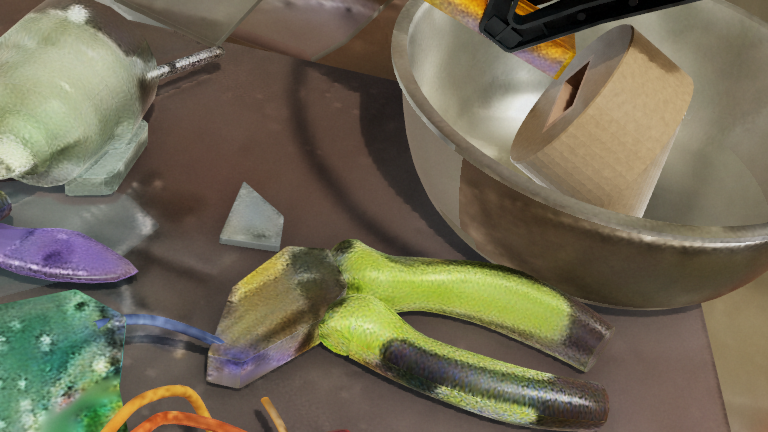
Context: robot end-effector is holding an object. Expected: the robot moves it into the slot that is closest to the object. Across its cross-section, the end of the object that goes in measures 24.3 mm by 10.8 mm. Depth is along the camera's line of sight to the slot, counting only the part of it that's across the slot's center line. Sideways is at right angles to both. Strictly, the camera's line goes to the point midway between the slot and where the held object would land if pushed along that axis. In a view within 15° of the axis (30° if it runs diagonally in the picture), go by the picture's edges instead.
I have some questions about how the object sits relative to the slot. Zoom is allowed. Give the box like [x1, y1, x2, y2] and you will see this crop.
[440, 0, 640, 200]
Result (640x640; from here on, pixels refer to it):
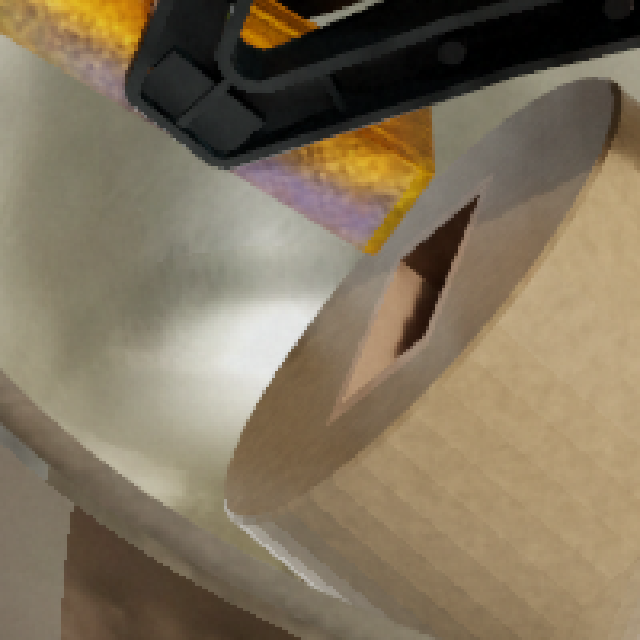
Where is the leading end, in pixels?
[410, 180]
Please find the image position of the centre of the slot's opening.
[411, 297]
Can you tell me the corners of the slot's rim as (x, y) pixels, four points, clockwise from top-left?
[400, 259], [480, 192], [423, 337], [341, 403]
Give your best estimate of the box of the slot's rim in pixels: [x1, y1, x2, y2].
[341, 192, 480, 403]
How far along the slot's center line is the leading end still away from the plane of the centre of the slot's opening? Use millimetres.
7.5 mm
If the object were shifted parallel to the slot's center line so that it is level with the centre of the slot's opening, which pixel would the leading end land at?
[461, 224]
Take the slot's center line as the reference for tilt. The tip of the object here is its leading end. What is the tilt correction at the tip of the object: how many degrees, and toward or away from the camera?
2.6° away from the camera
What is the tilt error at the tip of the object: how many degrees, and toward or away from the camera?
2.6° toward the camera
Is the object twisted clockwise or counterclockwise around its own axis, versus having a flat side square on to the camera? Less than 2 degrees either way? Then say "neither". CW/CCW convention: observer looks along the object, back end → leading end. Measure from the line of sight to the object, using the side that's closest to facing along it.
Clockwise
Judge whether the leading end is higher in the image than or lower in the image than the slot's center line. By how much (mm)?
Higher, 9.1 mm
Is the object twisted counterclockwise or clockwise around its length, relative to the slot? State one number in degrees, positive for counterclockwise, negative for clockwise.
+16.8
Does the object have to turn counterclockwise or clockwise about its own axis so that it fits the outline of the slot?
Clockwise
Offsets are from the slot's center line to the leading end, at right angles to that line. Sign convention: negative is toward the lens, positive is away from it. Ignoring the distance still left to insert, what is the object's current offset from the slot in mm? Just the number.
4.2
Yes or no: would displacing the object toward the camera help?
Yes
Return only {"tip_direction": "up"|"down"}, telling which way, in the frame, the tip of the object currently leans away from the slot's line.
{"tip_direction": "up"}
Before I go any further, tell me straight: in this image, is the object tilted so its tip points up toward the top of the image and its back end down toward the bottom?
Yes
